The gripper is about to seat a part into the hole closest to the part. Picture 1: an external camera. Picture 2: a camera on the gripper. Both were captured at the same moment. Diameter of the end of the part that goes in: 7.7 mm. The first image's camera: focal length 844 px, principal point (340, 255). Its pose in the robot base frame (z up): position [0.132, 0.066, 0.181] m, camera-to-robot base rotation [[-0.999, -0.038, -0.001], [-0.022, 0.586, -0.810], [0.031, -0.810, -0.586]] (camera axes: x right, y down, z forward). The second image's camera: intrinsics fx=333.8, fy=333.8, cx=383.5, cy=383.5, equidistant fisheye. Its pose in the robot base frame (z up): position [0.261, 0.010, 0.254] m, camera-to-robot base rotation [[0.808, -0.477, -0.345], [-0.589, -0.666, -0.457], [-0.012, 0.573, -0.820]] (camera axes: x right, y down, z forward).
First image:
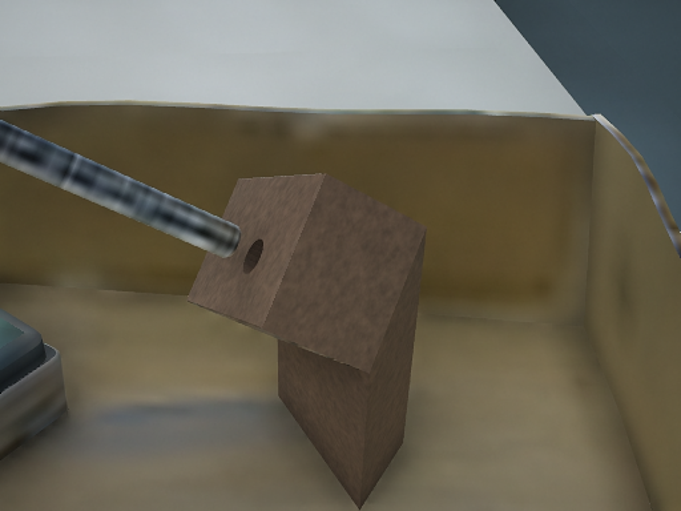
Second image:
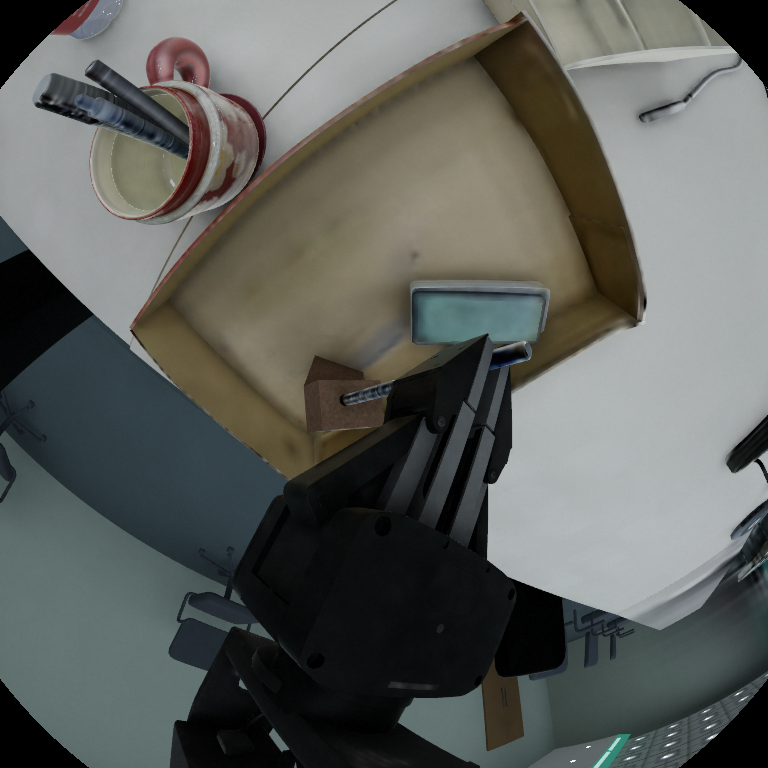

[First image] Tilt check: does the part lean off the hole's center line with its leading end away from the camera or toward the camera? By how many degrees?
toward, 4 deg

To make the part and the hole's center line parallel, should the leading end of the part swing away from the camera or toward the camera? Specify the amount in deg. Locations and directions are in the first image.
away, 4 deg

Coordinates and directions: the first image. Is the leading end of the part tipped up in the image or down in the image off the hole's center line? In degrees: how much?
up, 1 deg

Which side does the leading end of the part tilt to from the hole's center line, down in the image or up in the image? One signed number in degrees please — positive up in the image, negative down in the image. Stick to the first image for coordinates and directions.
1

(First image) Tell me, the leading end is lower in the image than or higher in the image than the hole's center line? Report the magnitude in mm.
higher, 0.9 mm

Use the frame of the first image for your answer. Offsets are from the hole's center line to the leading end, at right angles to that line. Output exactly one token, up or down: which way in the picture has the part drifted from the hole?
up

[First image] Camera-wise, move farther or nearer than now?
Farther

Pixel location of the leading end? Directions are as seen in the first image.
(234, 243)

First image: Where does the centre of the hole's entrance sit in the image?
(253, 256)

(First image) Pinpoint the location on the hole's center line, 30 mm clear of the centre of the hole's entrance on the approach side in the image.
(132, 201)

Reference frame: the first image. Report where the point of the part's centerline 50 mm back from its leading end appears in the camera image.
(13, 146)

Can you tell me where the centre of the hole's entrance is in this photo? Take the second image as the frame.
(344, 400)

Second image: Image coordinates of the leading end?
(347, 400)

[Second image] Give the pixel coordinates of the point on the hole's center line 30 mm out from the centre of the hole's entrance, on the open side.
(367, 393)

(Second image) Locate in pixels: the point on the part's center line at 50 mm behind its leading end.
(393, 387)

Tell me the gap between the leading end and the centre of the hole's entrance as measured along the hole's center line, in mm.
5.8 mm

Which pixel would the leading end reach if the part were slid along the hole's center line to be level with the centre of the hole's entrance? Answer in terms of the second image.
(343, 401)

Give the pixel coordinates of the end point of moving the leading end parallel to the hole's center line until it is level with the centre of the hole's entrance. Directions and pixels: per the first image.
(256, 253)
